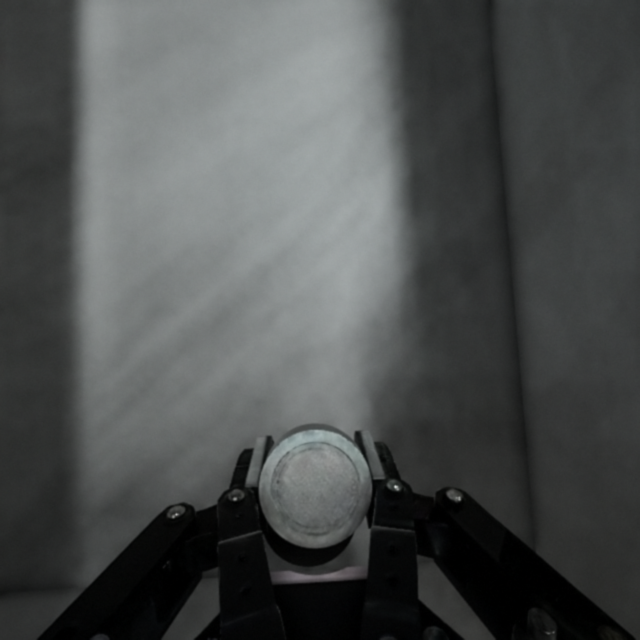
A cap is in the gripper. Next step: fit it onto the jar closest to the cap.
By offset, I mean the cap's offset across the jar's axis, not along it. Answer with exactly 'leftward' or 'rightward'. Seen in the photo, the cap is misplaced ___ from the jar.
rightward

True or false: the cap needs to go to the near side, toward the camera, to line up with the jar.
False

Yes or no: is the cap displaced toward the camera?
Yes

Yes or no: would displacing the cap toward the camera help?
No
